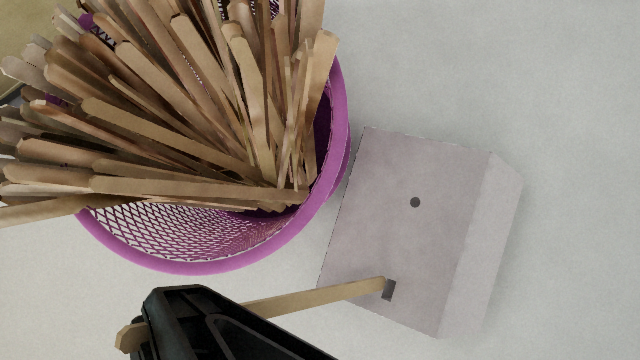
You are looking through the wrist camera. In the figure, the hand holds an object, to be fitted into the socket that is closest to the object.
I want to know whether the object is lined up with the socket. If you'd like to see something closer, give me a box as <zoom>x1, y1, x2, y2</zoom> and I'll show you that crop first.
<zoom>330, 250, 430, 350</zoom>
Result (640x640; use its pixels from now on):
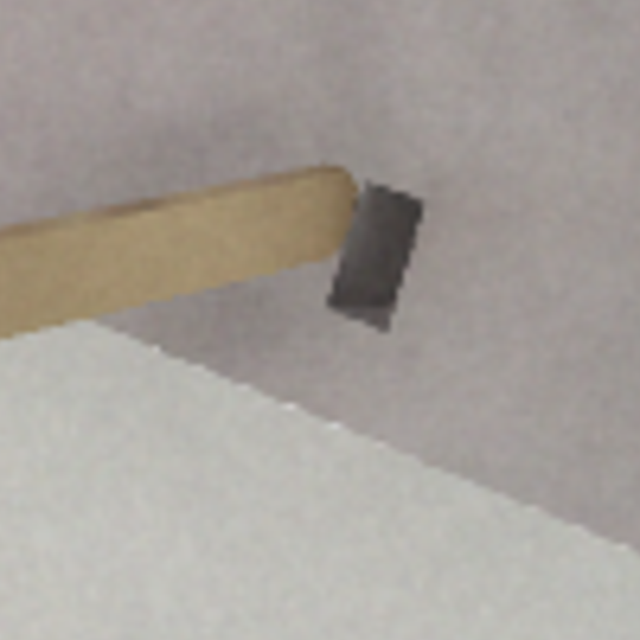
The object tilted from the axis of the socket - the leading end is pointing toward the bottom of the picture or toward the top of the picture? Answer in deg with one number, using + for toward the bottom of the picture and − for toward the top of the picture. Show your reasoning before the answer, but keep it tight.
Leading end at (342, 207)
30 mm back along its center line: (69, 268)
If it were straight, that would be at (61, 188)
The difference has a component of 79.4 px toward the bottom of the picture
At about 22.35 px/mm, that's 79.4 / 22.35 = 3.6 mm
Its back end leans asin(3.6 / 30) = 7° that way, so its leading end points toward the top of the picture
=> -7
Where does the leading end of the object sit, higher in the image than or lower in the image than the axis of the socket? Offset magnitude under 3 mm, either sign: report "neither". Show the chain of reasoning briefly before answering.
Leading end at (342, 207), socket at (375, 255)
Gap along the axis ≈ 2.5 mm
Pushed straight in, it lands at (361, 209)
Its miss has a component of 45.7 px toward the top of the picture
Scale that way ≈ 19.17 px/mm
Offset = 45.7 / 19.17 = 2.4 mm
=> neither
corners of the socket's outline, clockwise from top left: (364, 179), (426, 202), (387, 332), (325, 308)
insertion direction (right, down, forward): [0.52, 0.18, 0.83]
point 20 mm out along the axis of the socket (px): (202, 248)
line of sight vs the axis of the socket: 25 degrees
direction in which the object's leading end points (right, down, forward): [0.51, 0.06, 0.86]
